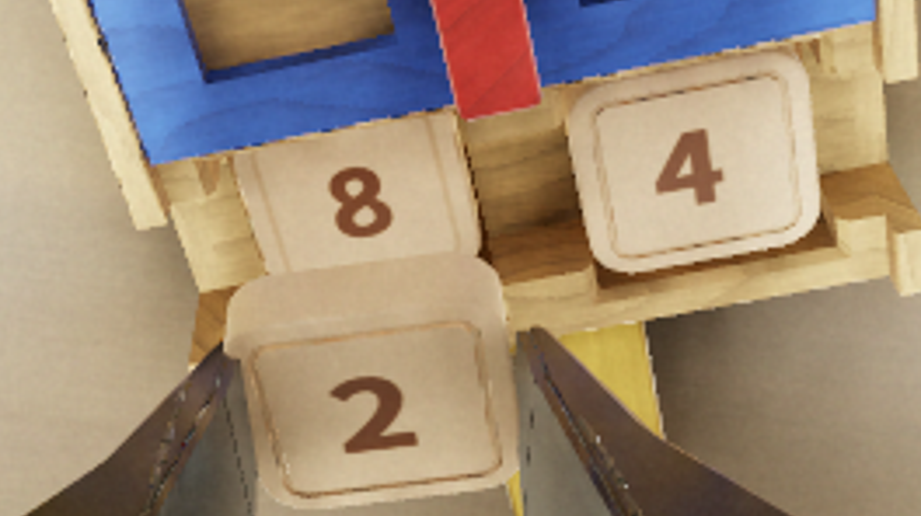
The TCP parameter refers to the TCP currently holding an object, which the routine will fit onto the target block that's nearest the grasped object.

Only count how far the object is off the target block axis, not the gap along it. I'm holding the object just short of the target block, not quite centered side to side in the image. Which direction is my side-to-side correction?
Leftward.

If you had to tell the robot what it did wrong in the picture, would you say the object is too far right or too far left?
I'd say it's too far right.

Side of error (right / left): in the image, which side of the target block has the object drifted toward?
Right

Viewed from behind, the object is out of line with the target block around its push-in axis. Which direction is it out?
Clockwise

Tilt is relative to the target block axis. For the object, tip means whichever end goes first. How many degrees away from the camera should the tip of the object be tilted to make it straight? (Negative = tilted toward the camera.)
5°

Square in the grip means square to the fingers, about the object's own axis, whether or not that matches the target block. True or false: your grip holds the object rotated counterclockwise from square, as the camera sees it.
True

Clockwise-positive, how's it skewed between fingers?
-7°

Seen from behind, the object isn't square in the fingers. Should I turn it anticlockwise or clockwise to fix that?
clockwise

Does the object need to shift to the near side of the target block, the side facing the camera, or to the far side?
far

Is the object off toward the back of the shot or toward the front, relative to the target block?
Toward the front

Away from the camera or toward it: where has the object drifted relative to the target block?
Toward it
